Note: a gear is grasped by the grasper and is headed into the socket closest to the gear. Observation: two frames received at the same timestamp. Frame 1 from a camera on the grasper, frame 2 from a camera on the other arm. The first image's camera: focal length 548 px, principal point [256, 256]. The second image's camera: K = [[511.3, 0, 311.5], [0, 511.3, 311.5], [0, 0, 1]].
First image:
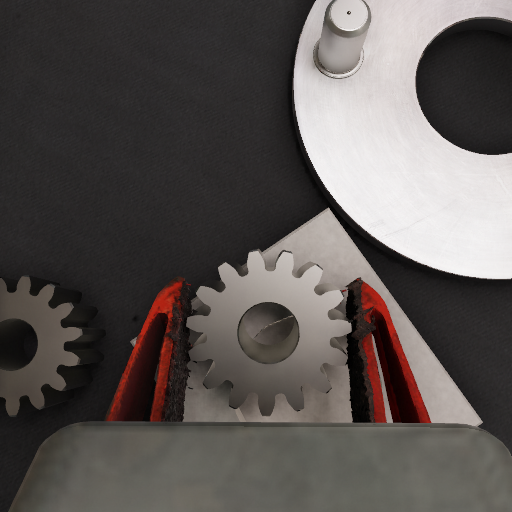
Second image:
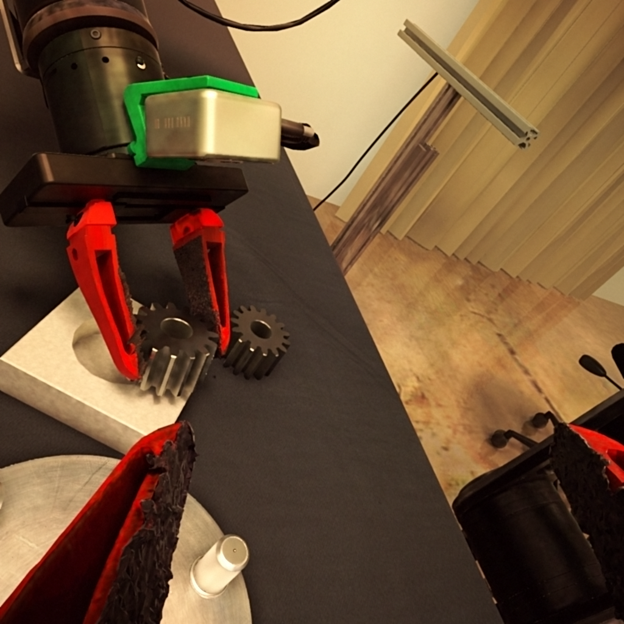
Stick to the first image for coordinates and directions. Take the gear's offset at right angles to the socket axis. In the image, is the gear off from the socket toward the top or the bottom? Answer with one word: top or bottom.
top

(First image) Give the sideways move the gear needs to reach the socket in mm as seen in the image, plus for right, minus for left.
+11.5 mm

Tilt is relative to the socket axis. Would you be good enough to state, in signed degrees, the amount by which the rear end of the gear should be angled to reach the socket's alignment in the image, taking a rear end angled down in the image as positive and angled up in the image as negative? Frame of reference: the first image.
-9.6°
